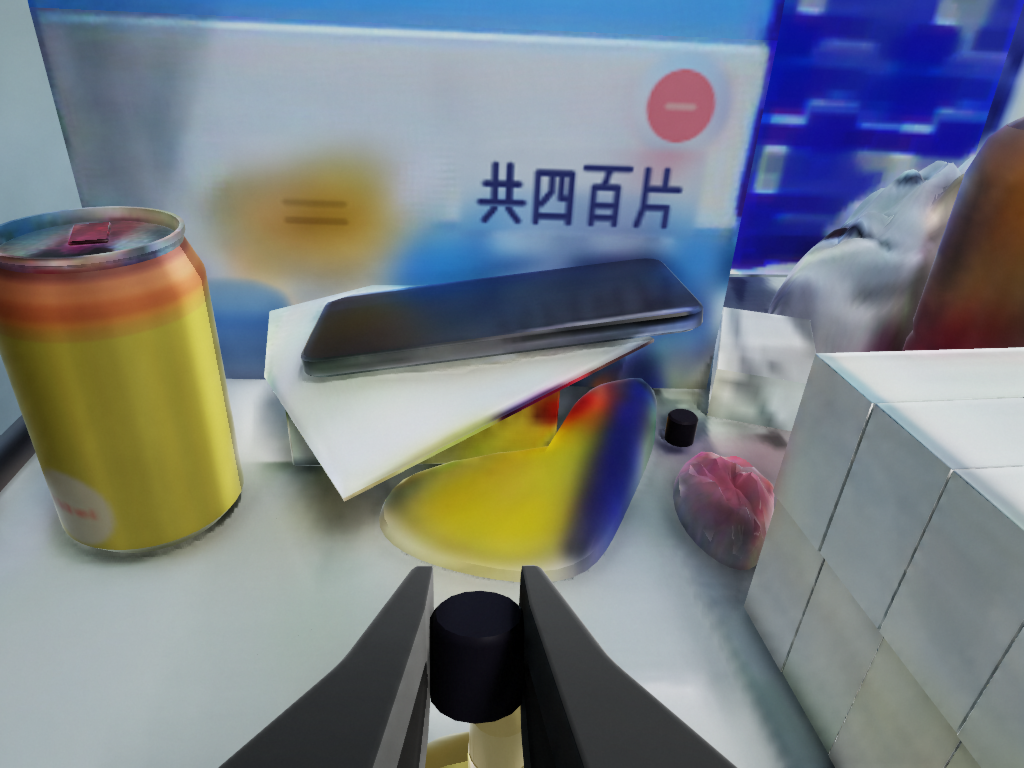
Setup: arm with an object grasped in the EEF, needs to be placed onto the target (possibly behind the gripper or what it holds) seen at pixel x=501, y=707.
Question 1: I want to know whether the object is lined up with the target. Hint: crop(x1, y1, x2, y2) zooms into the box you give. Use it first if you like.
crop(380, 518, 630, 768)
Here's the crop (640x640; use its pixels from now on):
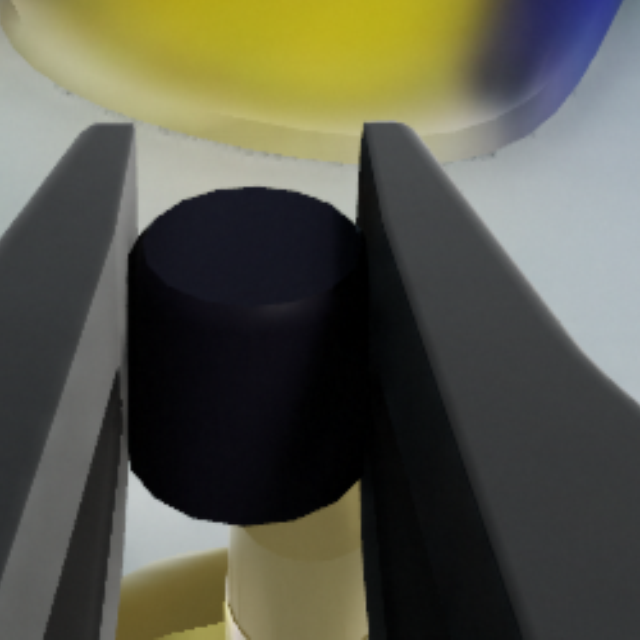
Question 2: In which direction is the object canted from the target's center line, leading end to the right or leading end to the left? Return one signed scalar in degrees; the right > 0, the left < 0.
1
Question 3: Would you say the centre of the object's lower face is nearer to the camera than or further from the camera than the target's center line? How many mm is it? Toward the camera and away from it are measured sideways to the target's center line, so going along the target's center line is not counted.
Nearer, 9 mm
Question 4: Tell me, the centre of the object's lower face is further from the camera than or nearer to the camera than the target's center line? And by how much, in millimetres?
Nearer, 9 mm
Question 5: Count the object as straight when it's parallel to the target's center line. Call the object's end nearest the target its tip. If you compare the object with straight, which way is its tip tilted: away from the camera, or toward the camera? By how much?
Toward the camera, 16 degrees
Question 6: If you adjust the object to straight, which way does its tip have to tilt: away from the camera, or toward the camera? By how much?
Away from the camera, 16 degrees
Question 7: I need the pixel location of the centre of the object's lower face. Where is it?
(249, 447)
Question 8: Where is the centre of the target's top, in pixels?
(310, 485)
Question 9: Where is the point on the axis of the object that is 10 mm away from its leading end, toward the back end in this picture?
(251, 302)
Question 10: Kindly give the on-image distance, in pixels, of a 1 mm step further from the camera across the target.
12.7
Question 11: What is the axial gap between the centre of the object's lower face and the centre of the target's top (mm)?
16 mm
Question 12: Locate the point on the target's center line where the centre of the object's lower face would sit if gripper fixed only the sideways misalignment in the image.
(318, 327)
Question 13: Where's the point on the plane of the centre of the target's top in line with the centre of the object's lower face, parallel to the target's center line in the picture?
(245, 608)
